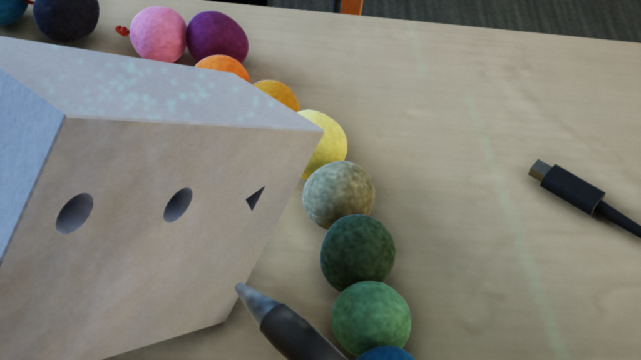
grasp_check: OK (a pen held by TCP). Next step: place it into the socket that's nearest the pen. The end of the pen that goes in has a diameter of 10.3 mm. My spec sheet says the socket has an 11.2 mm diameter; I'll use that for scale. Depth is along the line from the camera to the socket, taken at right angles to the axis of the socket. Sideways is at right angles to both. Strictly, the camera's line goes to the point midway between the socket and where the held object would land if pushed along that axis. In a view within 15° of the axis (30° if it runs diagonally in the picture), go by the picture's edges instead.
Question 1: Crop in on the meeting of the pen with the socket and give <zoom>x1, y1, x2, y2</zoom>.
<zoom>70, 10, 420, 360</zoom>
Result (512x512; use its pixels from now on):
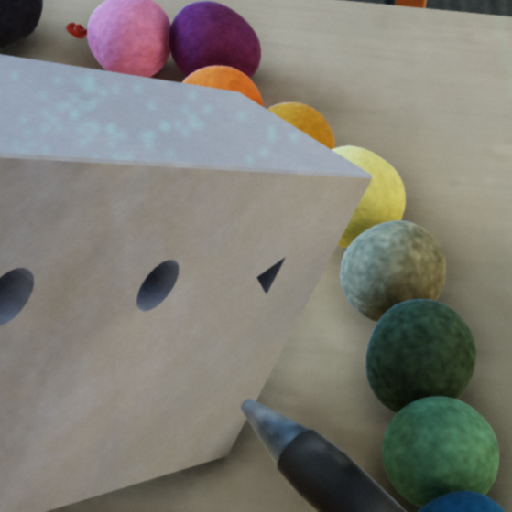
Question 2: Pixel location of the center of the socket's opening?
(158, 285)
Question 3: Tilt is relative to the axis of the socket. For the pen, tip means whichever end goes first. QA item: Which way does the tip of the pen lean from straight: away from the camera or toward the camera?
The tip leans 5° away from the camera.
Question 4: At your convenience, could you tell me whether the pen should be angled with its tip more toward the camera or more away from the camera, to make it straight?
Toward
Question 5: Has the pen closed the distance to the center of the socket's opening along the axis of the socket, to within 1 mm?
no
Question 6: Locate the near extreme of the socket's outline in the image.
(146, 276)
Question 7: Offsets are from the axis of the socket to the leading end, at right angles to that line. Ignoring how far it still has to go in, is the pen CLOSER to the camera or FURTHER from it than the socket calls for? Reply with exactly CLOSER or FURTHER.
CLOSER
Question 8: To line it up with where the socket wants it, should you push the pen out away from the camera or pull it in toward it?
Push out
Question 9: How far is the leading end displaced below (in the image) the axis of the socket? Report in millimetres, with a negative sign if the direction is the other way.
8
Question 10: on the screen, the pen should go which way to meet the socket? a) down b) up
b
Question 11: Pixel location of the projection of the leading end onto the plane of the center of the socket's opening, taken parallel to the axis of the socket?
(121, 312)
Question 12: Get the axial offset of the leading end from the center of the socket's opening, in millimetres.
30 mm
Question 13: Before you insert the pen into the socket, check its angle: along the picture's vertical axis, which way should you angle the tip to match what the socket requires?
Down
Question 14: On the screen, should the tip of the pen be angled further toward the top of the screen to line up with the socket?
No
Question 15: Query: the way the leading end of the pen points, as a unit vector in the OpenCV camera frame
[-0.71, -0.55, 0.44]
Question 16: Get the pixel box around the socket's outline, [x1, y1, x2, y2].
[136, 259, 178, 311]
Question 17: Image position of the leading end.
(245, 403)
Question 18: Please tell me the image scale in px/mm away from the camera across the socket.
2.5
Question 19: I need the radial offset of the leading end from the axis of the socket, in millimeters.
10 mm
